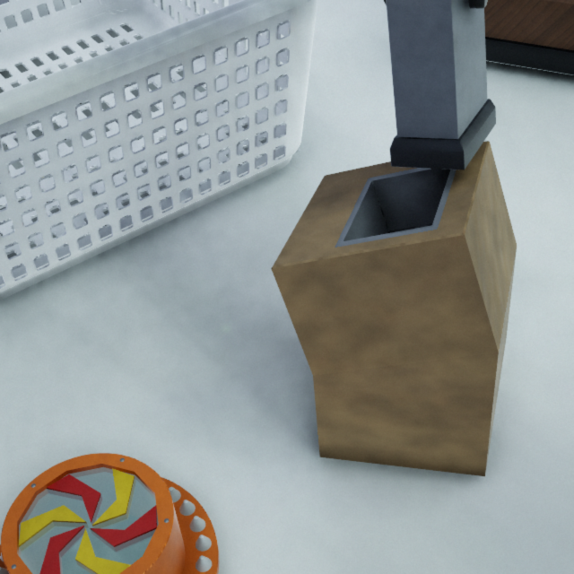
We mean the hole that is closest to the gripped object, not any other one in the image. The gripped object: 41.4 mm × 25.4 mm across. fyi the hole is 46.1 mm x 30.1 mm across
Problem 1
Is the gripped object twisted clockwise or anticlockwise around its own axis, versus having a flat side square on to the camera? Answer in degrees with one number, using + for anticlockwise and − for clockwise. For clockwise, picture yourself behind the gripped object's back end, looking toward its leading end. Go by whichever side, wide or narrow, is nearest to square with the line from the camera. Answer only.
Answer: -18
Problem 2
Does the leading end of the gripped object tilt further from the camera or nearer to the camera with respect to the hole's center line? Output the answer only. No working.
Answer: Further
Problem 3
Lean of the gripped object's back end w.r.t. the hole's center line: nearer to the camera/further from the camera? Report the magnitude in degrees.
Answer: 2° nearer
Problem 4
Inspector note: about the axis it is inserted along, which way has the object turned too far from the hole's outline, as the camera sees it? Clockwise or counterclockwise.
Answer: clockwise
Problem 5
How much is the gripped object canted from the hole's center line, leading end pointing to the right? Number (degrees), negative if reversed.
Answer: -11
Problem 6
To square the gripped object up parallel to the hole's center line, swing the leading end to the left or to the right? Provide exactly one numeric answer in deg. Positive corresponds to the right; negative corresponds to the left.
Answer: 11
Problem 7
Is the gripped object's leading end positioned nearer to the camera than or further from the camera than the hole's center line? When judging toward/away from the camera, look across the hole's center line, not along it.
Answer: Further
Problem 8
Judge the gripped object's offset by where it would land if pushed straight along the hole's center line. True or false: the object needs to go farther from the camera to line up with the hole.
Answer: False
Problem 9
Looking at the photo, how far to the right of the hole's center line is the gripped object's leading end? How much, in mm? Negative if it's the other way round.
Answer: 20.2
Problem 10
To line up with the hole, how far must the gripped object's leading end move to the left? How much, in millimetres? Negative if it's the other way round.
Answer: 20.2
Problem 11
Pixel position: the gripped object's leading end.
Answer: (445, 144)
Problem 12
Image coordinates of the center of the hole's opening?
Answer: (399, 201)
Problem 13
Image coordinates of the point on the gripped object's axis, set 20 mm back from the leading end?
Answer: (441, 89)
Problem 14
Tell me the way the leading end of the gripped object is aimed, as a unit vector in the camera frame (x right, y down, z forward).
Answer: [0.13, 0.86, 0.49]
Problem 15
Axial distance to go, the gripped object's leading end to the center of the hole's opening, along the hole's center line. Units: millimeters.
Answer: 7.9 mm
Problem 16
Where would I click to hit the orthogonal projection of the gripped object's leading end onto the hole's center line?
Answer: (393, 180)
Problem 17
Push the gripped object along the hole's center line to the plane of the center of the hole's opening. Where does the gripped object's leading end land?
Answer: (450, 165)
